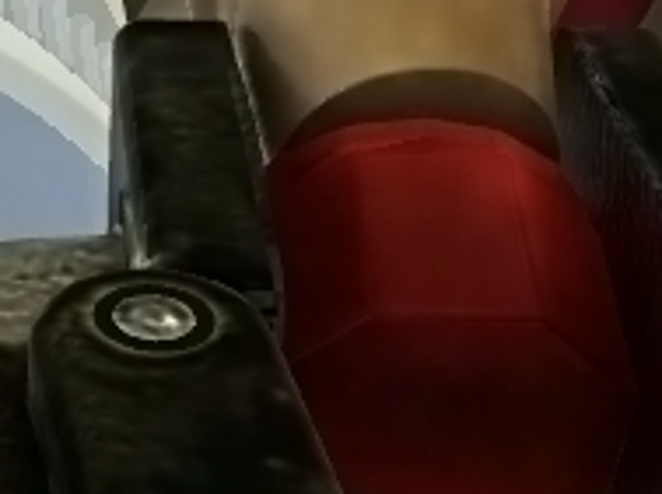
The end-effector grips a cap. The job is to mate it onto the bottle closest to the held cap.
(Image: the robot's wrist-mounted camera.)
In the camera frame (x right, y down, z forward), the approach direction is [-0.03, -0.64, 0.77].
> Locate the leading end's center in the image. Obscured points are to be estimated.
(397, 251)

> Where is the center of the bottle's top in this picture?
(418, 172)

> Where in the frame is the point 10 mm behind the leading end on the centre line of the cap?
(418, 379)

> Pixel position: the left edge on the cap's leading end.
(207, 281)

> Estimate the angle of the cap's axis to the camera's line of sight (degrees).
49.3°

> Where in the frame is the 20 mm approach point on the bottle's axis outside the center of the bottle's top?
(467, 431)

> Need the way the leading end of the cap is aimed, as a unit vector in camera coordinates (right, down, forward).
[-0.02, -0.65, 0.76]

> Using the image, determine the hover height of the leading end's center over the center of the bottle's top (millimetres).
2 mm

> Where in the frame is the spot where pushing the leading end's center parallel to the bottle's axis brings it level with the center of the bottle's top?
(394, 229)

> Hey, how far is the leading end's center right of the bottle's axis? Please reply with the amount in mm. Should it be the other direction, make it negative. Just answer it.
-2

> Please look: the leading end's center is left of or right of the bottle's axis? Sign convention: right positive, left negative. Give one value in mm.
-2

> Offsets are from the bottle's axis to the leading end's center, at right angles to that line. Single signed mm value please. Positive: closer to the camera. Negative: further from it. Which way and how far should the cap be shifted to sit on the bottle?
5

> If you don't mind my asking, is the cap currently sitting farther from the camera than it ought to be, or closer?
farther

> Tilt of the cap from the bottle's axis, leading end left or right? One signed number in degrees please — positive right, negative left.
0.6

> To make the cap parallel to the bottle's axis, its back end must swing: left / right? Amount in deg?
Right, 0.6°

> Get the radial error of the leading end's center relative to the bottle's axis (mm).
5 mm
